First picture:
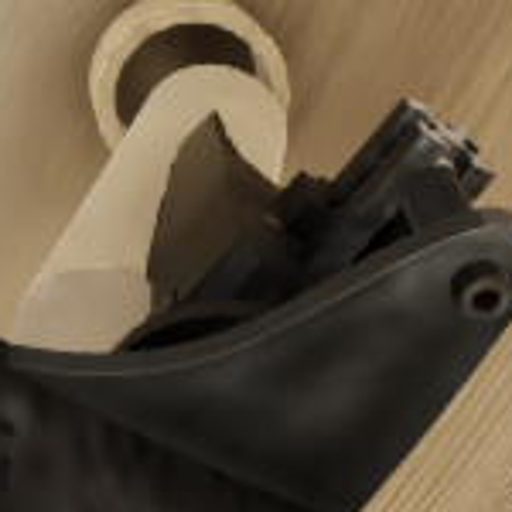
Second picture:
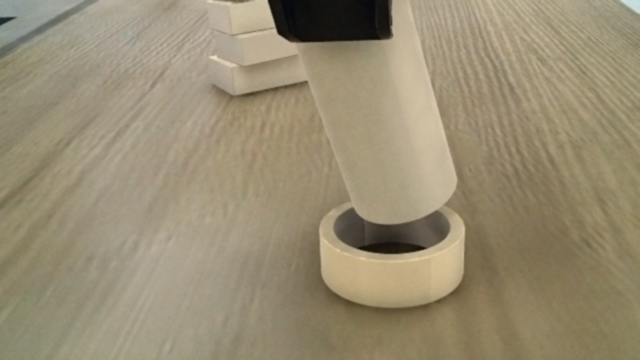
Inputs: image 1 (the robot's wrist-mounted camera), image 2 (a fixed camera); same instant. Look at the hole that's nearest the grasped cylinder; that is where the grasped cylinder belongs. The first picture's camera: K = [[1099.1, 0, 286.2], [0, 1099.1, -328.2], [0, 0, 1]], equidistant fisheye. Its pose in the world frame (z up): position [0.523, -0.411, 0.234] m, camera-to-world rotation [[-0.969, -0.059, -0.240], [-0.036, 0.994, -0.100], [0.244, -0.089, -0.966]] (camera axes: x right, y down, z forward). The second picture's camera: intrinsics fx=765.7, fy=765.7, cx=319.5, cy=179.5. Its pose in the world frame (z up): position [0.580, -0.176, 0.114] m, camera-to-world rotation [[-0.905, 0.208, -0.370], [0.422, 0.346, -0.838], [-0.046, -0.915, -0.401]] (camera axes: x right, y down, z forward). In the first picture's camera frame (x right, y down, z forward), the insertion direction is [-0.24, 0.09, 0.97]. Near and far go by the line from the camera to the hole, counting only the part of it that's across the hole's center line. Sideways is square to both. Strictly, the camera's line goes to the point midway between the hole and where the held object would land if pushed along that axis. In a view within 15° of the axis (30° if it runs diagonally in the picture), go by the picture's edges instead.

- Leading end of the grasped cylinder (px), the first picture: [213, 132]
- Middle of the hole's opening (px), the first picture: [193, 98]
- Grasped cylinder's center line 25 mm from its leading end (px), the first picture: [195, 178]
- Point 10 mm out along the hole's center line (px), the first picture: [202, 112]
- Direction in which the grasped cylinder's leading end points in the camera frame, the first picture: [0.06, 0.08, 1.00]
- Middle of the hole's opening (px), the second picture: [391, 224]
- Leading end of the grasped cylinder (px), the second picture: [404, 191]
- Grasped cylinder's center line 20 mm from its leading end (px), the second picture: [385, 130]
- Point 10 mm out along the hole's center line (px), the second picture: [391, 192]
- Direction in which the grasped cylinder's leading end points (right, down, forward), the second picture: [0.31, 0.80, 0.52]
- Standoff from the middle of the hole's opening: 11.6 mm
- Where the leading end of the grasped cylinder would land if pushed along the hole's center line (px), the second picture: [404, 228]
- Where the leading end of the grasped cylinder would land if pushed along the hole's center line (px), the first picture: [203, 115]

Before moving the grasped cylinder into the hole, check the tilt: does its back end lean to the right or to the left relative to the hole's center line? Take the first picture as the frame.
Left

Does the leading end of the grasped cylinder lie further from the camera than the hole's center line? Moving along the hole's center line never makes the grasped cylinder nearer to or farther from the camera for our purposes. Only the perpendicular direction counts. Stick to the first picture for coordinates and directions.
Yes

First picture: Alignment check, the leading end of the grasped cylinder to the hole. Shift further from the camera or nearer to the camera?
Nearer

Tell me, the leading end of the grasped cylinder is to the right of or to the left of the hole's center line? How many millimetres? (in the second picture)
3.7 mm right

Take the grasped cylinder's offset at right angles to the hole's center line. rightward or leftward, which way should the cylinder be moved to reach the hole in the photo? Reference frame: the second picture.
leftward
